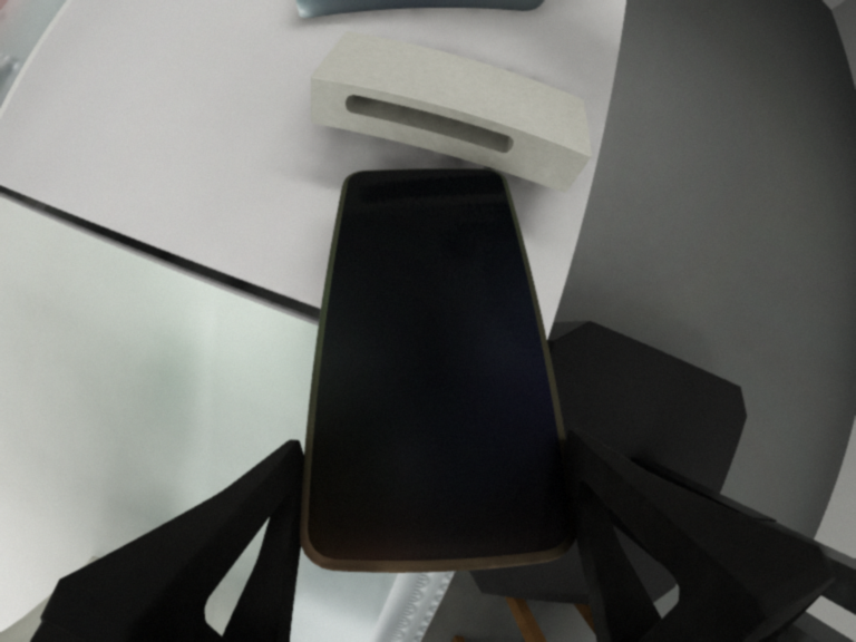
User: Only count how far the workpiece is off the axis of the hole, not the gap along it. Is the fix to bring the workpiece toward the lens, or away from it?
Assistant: Toward the lens, 22 mm.

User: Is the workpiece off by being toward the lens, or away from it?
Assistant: Away from the lens, 22 mm.

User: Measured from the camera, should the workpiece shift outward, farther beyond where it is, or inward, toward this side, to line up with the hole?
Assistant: Inward

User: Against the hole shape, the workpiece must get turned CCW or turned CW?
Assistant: CW

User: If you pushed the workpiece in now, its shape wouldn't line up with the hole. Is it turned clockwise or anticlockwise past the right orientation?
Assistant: It's turned anticlockwise past it.

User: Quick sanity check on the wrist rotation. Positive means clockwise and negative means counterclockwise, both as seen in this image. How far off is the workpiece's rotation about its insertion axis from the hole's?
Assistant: -12°

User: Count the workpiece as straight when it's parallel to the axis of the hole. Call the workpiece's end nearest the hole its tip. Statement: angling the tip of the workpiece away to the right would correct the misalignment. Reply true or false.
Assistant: true

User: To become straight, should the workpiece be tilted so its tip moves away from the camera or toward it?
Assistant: It should be tilted so its tip moves toward the camera.

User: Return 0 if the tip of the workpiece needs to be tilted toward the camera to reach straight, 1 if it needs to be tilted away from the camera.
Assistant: 0

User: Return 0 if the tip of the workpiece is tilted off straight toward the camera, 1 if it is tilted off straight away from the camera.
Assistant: 1
